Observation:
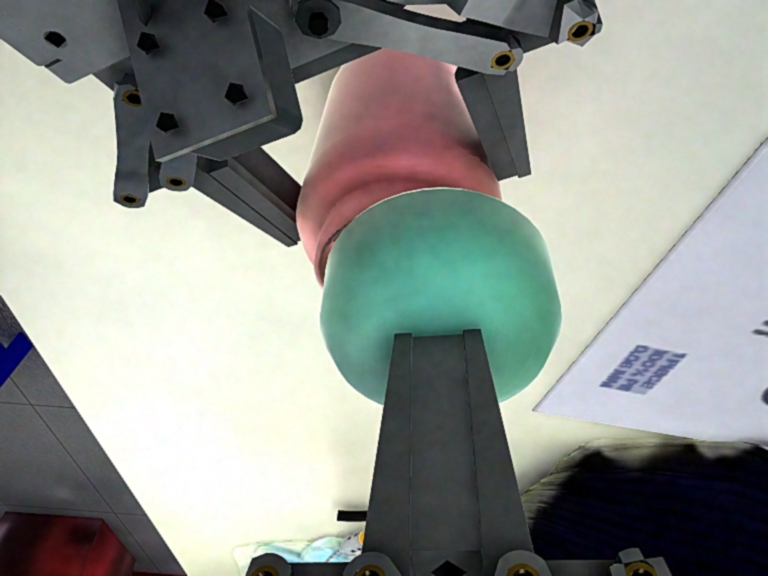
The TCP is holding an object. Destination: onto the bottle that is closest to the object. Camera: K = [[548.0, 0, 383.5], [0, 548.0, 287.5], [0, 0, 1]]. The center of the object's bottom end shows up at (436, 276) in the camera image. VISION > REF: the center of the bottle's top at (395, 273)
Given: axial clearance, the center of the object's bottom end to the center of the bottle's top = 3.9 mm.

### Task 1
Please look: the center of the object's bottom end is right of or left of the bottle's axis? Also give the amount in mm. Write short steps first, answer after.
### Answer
Leading end at (436, 276), bottle at (395, 273)
Gap along the axis ≈ 3.9 mm
Pushed straight on, it lands at (436, 268)
Its miss has a component of 40.2 px right
Scale that way ≈ 2.91 px/mm
Offset = 40.2 / 2.91 = 13.8 mm
So: Right, 13.8 mm
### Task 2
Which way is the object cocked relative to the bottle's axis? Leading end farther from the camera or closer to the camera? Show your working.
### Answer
If it were straight, the object would be seen about 44° from end-on
It's seen about 41° from end-on
Its rear end leans 44 - 41 = 3° closer to the camera, so its leading end points farther from the camera
So: Farther
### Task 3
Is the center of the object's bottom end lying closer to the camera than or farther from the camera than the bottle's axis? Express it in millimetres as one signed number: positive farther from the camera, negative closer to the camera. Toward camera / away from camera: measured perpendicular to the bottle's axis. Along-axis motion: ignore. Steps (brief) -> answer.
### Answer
Leading end at (436, 276), bottle at (395, 273)
Gap along the axis ≈ 3.9 mm
Pushed straight on, it lands at (436, 268)
Its miss has a component of 6.3 px closer to the camera
Scale that way ≈ 2.1 px/mm
Offset = 6.3 / 2.1 = 3.0 mm
So: -3.0
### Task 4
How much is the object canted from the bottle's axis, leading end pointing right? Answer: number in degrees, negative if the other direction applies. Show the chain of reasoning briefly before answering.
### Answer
Leading end at (436, 276)
20 mm back along its center line: (438, 318)
If it were straight, that would be at (437, 321)
The difference has a component of 0.8 px right
At about 3.24 px/mm, that's 0.8 / 3.24 = 0.2 mm
Its rear end leans asin(0.2 / 20) = 1° that way, so its leading end points left
So: -1
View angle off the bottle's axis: 44°
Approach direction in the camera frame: [0.06, -0.72, 0.70]
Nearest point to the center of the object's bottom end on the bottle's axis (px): (395, 281)
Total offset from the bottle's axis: 14.1 mm
